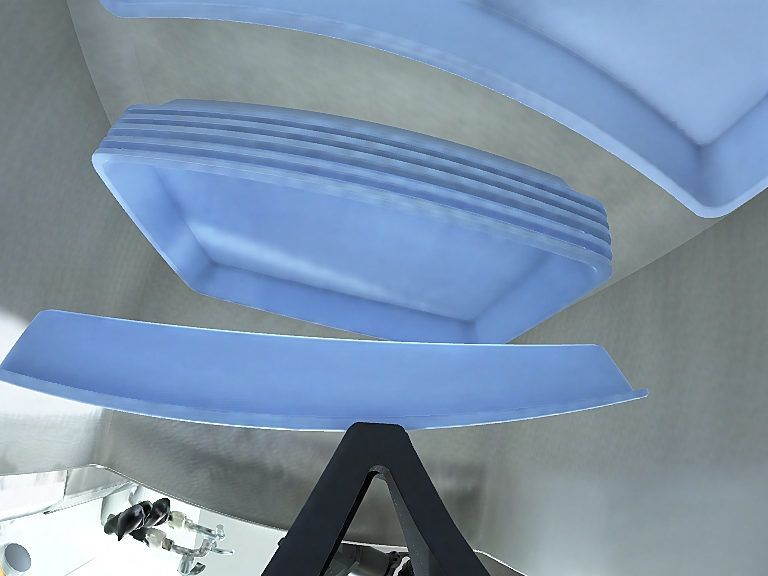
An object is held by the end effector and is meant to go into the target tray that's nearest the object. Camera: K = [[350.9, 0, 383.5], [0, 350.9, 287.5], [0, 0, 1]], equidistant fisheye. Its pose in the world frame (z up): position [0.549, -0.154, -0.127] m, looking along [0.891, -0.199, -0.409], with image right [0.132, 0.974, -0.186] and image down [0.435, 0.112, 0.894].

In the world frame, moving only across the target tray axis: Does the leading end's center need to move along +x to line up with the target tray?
yes

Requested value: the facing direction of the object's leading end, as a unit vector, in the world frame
[-0.07, -0.20, -0.98]

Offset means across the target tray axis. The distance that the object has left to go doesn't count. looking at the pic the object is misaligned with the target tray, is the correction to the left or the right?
to the left
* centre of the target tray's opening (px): x=328, y=283
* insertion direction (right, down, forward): [0.19, -0.89, 0.41]

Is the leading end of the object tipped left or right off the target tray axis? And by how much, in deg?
left, 12°
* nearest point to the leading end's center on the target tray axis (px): x=305, y=370

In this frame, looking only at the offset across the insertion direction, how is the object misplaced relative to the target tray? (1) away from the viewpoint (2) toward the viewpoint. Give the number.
2

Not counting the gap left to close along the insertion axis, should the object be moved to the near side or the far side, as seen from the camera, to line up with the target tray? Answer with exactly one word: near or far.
far
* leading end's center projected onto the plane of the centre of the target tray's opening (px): x=350, y=280
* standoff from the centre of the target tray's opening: 59.1 mm
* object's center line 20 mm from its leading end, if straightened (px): x=319, y=406
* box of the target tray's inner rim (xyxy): [93, 159, 608, 356]

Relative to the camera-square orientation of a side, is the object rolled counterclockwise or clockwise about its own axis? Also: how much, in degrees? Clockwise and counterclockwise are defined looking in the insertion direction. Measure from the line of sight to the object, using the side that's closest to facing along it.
clockwise, 7°

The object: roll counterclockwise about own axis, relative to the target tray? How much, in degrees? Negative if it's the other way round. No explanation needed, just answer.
-9

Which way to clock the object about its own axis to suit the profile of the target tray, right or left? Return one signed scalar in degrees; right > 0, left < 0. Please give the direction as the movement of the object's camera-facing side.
-9
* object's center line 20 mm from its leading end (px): x=327, y=407

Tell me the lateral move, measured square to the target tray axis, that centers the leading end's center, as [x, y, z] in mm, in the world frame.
[9.8, -17.4, 0.0]

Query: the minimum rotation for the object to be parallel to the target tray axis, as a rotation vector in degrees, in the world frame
[12, -4, 0]
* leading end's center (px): x=327, y=372
